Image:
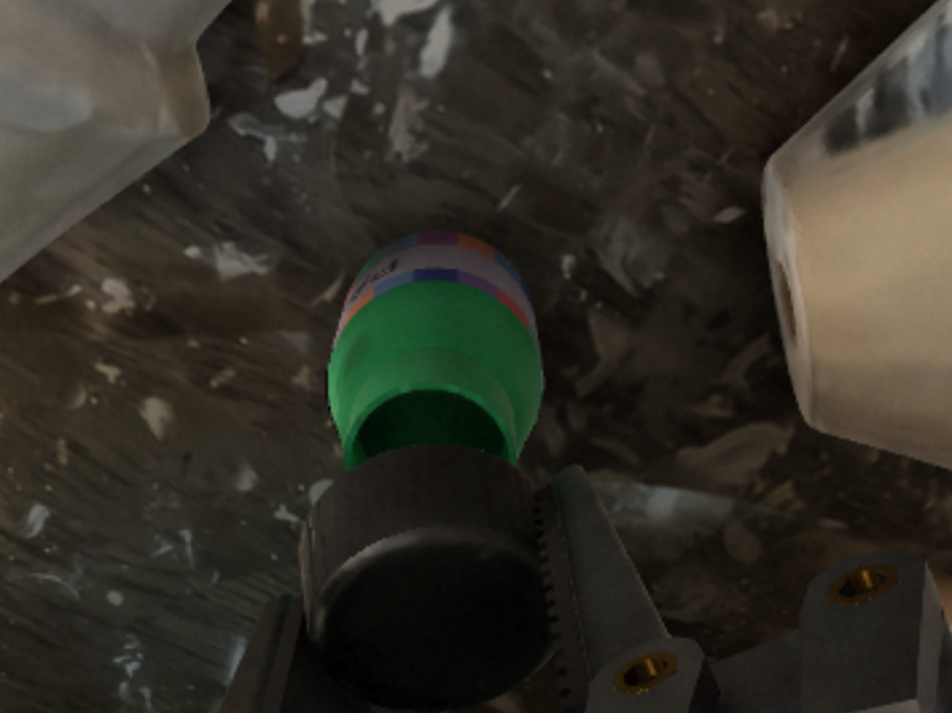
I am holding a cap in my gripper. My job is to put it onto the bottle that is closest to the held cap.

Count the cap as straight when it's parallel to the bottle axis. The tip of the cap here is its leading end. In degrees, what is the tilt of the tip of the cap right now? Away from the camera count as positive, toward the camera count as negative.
-16°
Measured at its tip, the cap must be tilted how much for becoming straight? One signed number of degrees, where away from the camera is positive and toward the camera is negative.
+16°
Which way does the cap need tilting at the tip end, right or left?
Right
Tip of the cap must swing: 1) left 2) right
2
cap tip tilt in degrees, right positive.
-9
